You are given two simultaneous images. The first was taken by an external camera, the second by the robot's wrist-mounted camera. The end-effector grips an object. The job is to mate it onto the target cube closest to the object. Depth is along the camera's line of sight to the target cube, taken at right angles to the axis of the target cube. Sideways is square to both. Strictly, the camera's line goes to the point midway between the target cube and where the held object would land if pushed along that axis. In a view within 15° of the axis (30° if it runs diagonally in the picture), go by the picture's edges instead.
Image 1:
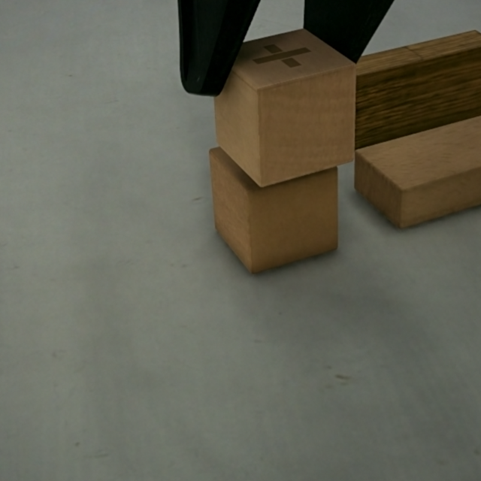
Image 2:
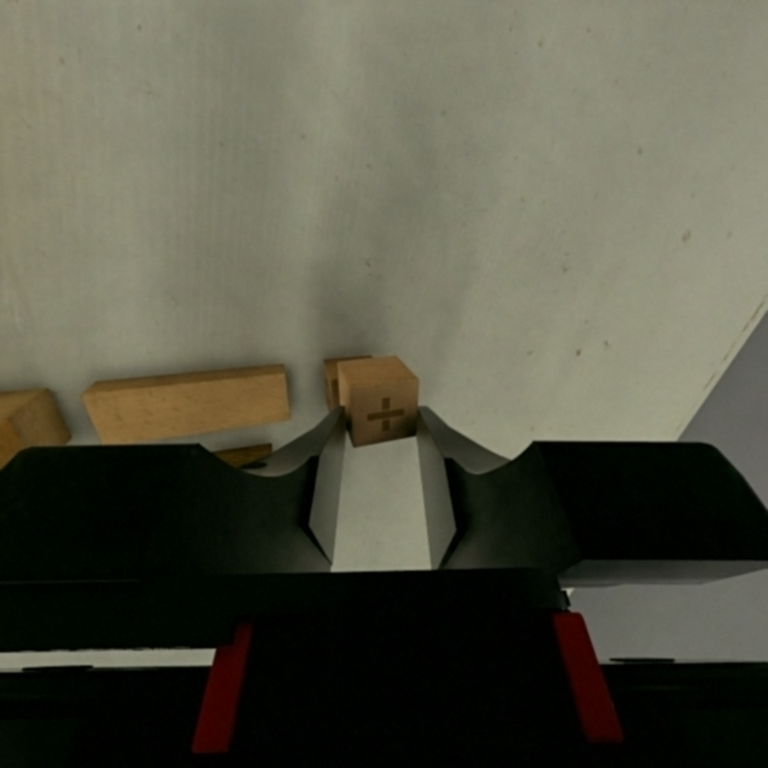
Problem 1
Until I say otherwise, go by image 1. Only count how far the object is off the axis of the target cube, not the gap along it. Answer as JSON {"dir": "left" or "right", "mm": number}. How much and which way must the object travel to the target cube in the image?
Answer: {"dir": "left", "mm": 3.6}

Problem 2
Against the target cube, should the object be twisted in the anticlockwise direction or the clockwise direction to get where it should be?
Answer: clockwise

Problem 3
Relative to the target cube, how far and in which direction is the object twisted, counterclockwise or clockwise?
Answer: It's twisted 2° counterclockwise.

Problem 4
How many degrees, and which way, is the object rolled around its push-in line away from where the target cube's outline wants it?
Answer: 2° counterclockwise.

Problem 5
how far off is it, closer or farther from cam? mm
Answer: closer, 13.6 mm

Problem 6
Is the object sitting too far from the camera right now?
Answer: No
